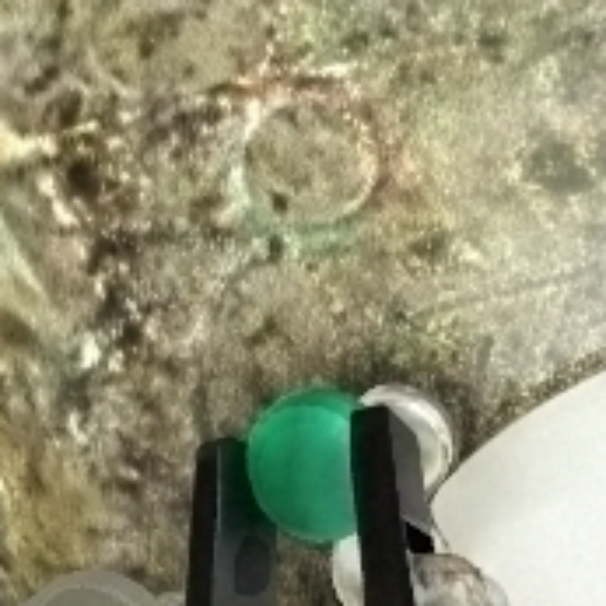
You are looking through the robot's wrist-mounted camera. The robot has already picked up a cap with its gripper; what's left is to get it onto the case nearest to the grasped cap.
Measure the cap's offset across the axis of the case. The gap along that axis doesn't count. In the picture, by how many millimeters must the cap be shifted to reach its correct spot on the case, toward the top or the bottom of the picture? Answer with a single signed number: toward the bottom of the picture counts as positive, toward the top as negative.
+5 mm
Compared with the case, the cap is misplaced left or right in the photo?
Left
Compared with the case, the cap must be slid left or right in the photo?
Right
